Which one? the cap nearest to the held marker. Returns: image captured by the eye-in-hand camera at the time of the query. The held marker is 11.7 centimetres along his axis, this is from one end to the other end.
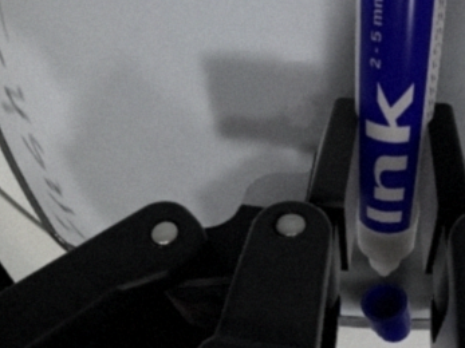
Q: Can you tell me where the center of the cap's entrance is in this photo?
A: x=384, y=302

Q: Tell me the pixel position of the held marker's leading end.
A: x=383, y=271

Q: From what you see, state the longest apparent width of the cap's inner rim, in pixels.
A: 39

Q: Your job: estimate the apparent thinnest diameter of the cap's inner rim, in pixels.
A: 31

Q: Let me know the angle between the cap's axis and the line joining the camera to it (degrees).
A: 31

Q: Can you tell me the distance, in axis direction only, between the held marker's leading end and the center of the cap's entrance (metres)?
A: 0.0214

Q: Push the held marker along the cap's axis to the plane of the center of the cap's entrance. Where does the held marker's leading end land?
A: x=393, y=300

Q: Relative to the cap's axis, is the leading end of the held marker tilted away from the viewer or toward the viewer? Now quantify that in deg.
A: 4° away

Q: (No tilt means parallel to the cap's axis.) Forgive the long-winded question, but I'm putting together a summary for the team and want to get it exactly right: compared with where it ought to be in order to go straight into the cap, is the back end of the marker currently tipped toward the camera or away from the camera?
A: Toward

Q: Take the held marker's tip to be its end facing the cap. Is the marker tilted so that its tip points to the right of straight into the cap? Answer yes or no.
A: no

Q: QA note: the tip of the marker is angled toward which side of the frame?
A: Left

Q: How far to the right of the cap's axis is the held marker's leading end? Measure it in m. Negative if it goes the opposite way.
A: 0.0036

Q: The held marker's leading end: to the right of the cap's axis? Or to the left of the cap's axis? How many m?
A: 0.0036 m right
